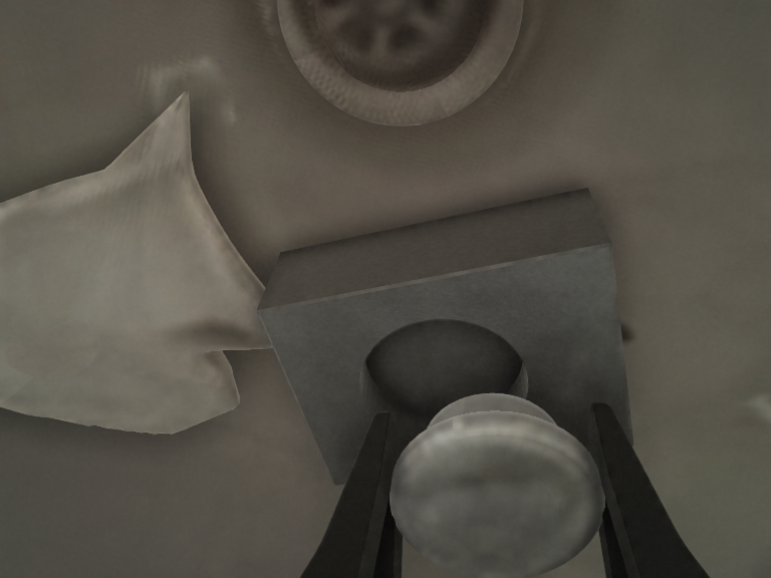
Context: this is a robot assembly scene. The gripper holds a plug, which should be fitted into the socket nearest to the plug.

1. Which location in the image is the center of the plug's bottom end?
(492, 448)
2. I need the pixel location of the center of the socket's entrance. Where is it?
(443, 387)
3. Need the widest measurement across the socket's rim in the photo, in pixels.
168
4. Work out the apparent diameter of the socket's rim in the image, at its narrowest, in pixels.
128
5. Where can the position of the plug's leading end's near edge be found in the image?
(491, 392)
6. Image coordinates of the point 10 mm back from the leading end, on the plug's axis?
(494, 482)
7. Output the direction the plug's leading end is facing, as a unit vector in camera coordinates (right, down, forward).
[0.10, -0.48, 0.87]
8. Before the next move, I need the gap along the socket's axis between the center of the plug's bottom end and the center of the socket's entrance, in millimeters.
9.7
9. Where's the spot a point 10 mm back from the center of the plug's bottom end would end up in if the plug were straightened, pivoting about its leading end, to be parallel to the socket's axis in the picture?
(495, 484)
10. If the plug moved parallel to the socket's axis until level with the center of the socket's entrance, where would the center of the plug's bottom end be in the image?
(489, 417)
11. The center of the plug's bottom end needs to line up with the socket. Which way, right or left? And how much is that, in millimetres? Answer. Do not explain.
10.2 mm left
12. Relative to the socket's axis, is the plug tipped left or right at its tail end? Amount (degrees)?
1° left
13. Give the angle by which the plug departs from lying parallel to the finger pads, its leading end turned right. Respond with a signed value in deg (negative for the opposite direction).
-1
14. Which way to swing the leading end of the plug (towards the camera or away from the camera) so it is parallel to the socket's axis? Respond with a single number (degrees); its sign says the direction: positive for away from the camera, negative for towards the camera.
-4
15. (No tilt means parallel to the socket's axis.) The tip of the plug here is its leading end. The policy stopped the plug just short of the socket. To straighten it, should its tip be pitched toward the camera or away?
Its tip should be pitched toward the camera.
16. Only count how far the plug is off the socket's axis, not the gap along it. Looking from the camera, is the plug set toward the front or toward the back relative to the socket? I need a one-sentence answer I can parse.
It is set toward the back.
